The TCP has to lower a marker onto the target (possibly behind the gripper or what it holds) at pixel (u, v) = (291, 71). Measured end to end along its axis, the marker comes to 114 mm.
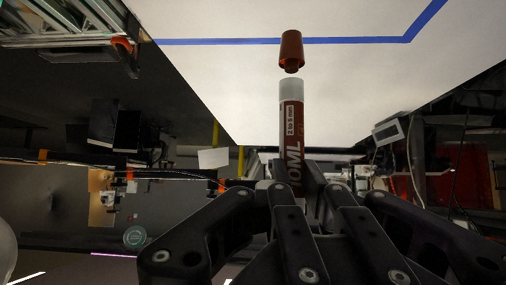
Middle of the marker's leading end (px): [291, 82]
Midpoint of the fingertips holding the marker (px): [291, 172]
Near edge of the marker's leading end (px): [291, 76]
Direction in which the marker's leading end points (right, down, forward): [0.02, -0.99, 0.17]
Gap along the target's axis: 6.8 mm
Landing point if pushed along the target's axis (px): [291, 73]
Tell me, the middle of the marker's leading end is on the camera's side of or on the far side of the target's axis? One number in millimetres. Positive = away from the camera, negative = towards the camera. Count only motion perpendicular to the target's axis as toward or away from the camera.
+3.3
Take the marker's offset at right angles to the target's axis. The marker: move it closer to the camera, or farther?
Closer
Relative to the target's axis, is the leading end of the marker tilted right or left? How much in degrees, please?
0°
